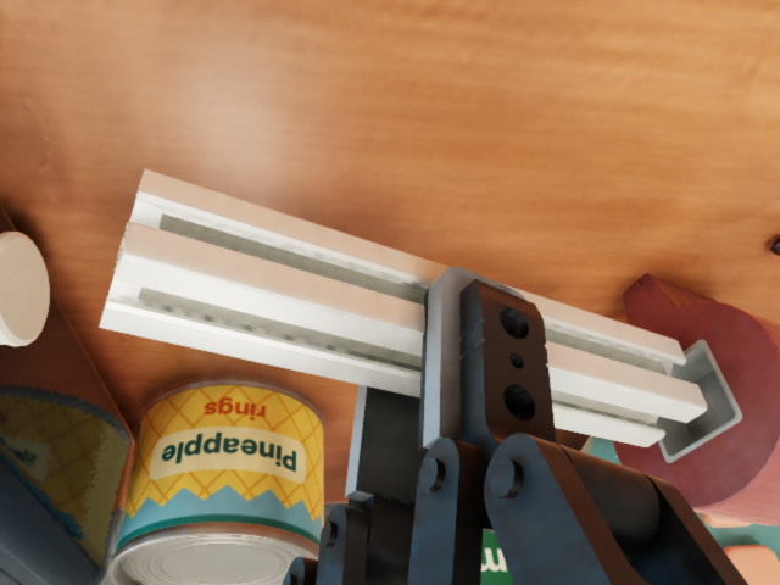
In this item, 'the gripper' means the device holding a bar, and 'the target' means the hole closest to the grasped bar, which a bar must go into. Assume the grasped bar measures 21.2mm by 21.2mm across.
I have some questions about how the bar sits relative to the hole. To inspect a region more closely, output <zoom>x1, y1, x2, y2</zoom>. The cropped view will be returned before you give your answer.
<zoom>480, 280, 780, 580</zoom>
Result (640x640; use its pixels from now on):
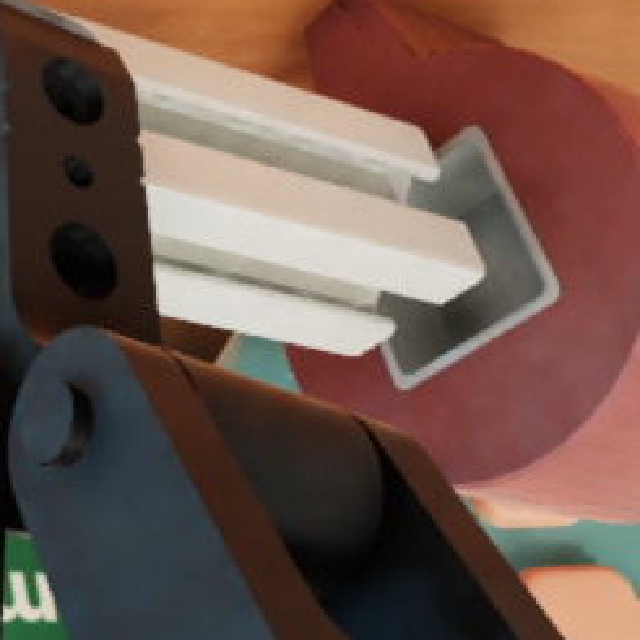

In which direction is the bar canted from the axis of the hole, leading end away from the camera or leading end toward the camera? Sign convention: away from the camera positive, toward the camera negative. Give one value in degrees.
0.5

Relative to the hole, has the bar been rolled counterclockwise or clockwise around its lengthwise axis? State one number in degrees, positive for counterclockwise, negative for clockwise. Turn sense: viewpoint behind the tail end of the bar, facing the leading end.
-1.1

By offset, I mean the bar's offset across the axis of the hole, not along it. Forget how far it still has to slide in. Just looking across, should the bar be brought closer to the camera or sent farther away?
farther away

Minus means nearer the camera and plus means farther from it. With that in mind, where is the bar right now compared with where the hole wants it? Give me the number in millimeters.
-2.1 mm
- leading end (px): [384, 241]
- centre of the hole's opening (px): [438, 257]
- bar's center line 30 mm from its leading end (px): [195, 190]
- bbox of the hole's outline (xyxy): [343, 135, 549, 379]
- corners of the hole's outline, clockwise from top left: [343, 229], [472, 135], [549, 290], [403, 379]
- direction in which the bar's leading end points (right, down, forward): [0.88, 0.25, 0.41]

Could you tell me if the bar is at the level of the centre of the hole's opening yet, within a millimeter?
no
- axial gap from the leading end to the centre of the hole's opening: 1.18 cm
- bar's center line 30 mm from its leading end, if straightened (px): [195, 185]
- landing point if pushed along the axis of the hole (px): [451, 261]
